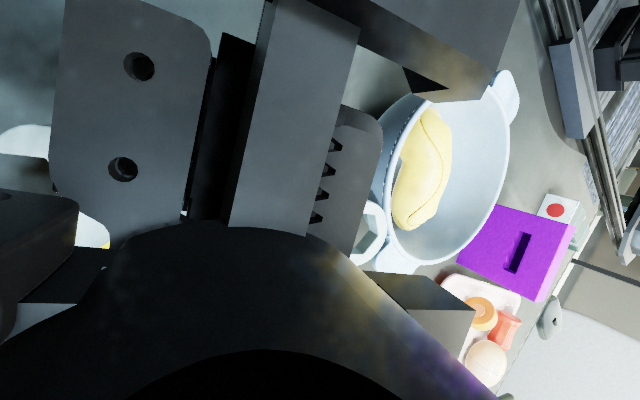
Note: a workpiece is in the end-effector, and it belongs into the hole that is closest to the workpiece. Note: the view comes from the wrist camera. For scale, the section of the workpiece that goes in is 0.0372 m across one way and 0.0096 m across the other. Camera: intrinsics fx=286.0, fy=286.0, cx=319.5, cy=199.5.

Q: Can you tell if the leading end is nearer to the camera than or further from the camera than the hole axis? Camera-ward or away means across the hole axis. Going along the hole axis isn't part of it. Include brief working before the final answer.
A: Leading end at [380, 234], hole at [516, 252]
Gap along the axis ≈ 180.8 mm
Pushed straight in, it lands at [514, 252]
Its miss has a component of 1.8 px further from the camera
Scale that way ≈ 1.21 px/mm
Offset = 1.8 / 1.21 = 1.5 mm
Answer: Further
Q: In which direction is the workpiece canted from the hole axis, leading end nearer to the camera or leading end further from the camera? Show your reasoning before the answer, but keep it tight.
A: Leading end at [380, 234]
50 mm back along its center line: [307, 226]
If it were straight, that would be at [310, 225]
The difference has a component of 3.9 px further from the camera
At about 1.06 px/mm, that's 3.9 / 1.06 = 3.7 mm
Its rear end leans asin(3.7 / 50) = 4° that way, so its leading end points nearer to the camera
Answer: Nearer
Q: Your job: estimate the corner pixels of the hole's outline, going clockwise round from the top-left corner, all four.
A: [517, 229], [532, 234], [515, 274], [501, 268]
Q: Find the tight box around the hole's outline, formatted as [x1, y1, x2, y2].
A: [501, 229, 532, 274]
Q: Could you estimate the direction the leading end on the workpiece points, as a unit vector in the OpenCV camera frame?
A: [0.86, 0.15, 0.49]
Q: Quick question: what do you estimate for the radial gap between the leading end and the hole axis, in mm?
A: 1.6
